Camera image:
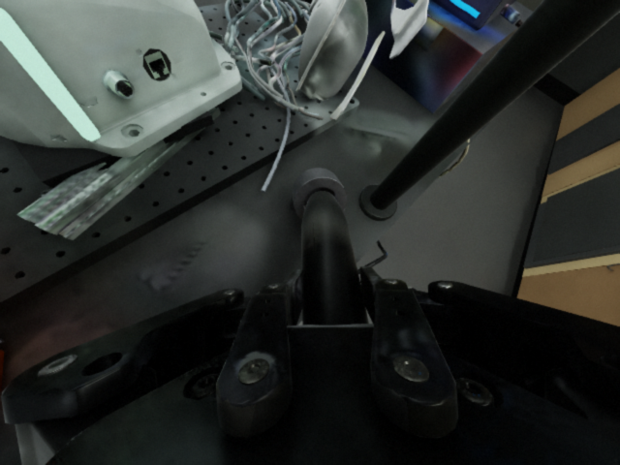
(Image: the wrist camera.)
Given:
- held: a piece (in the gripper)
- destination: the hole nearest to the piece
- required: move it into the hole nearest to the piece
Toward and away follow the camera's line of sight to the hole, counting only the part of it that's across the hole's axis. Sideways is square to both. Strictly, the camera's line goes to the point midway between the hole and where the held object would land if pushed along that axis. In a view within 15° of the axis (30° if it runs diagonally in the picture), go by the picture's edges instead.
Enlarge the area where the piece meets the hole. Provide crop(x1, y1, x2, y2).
crop(270, 130, 450, 310)
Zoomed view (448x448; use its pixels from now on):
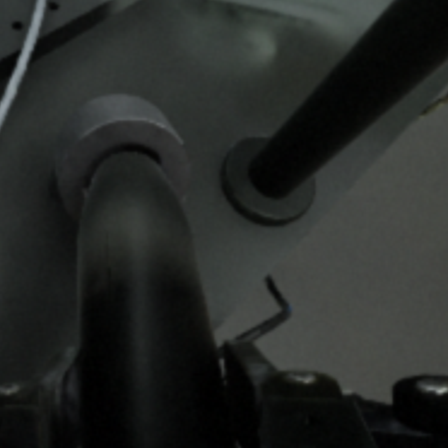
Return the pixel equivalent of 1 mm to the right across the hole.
2.6
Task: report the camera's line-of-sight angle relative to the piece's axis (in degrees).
43 deg
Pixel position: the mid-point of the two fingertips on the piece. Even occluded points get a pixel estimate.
[151, 381]
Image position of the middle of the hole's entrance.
[125, 183]
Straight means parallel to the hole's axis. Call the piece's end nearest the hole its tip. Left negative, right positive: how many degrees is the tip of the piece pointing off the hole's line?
10°
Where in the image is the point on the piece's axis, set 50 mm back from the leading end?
[139, 284]
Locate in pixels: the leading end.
[127, 175]
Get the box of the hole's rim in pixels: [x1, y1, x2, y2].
[83, 143, 167, 220]
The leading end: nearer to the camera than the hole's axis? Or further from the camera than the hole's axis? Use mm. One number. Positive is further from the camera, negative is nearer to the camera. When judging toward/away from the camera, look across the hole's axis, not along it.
-5.7
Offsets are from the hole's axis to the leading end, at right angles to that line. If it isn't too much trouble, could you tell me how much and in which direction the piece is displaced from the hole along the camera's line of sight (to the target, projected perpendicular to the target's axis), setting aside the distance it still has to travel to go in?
5.7 mm toward the camera
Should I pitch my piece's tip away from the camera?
Yes.
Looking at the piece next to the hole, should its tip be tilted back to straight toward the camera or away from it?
Its tip should be tilted back away from the camera.
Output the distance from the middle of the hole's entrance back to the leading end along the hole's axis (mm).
4.7 mm
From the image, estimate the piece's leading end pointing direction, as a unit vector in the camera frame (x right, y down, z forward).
[-0.04, -0.79, 0.61]
